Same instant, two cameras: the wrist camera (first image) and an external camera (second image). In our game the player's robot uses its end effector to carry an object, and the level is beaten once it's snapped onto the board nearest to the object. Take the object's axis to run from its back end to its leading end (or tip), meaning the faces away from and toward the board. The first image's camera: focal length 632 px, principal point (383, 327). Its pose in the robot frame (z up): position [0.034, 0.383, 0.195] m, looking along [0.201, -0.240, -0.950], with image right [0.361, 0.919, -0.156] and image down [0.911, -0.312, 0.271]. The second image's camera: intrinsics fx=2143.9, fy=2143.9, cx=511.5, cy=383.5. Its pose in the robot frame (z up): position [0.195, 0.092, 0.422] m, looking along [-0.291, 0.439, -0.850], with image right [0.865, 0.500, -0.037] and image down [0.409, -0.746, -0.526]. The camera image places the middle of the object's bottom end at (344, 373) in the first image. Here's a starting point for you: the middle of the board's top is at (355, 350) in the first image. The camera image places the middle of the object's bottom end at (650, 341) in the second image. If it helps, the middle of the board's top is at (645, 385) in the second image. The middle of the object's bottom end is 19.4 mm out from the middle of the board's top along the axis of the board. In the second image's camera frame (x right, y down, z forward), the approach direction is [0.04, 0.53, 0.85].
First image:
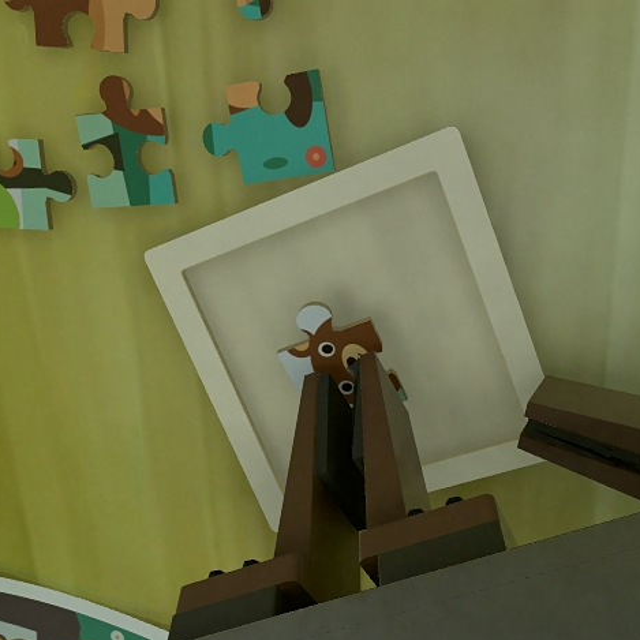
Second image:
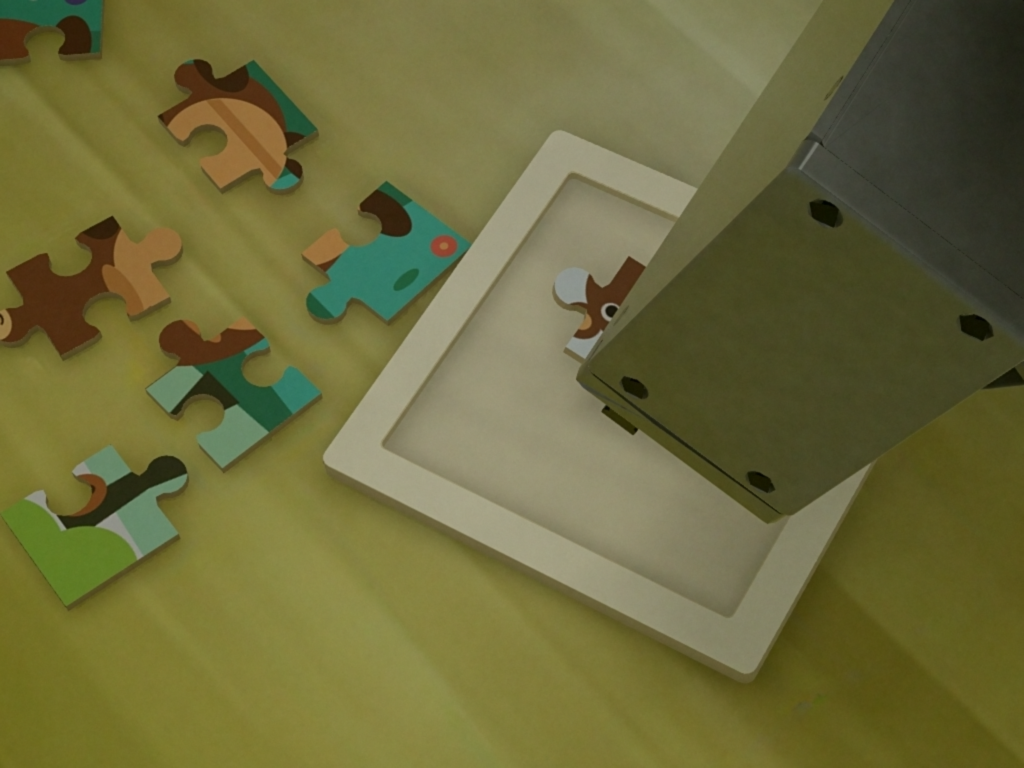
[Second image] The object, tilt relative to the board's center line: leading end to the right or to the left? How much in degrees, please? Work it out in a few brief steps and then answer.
Leading end at (650, 341)
10 mm back along its center line: (662, 319)
If it were straight, that would be at (651, 316)
The difference has a component of 11.6 px to the right
At about 4.61 px/mm, that's 11.6 / 4.61 = 2.5 mm
Its back end leans asin(2.5 / 10) = 14° that way, so its leading end points to the left
So: left, 14°
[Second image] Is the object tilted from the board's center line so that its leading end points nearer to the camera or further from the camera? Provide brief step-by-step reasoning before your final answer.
Leading end at (650, 341)
10 mm back along its center line: (662, 319)
If it were straight, that would be at (651, 316)
The difference has a component of 1.9 px nearer to the camera
At about 3.84 px/mm, that's 1.9 / 3.84 = 0.5 mm
Its back end leans asin(0.5 / 10) = 3° that way, so its leading end points further from the camera
So: further
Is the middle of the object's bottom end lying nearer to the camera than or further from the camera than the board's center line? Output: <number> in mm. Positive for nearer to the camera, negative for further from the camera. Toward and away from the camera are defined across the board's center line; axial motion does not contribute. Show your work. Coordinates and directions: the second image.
The second image: leading end at (650, 341), board at (645, 385)
The first image: leading end at (344, 373), board at (355, 350)
Let g be the gap along the axis, d the offset away from the second image's camera, and s the offset to the right in the second image
s ≈ 0.9 mm
In the second image it looks 9.9 mm out along the axis: 0.53 g + 0.85 d = 9.9
In the first image it looks 7.5 mm out along the axis: 0.36 g - 0.92 d + 0.16 s = 7.5
Solving: g = 19.4 mm, d = -0.4 mm
So: 0.4
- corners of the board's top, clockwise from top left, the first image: (182, 269), (436, 168), (531, 432), (288, 500)
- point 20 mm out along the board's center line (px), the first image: (342, 371)
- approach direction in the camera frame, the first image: [0.16, -0.27, 0.95]
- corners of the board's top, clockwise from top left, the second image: (570, 175), (904, 321), (730, 625), (379, 451)
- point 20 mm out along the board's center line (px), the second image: (646, 338)
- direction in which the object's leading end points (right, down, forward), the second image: [-0.21, 0.46, 0.86]
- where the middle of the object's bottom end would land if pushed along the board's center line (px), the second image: (648, 387)
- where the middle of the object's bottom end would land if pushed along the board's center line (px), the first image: (356, 352)
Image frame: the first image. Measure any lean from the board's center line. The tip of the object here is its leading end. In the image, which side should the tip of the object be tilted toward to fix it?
Right
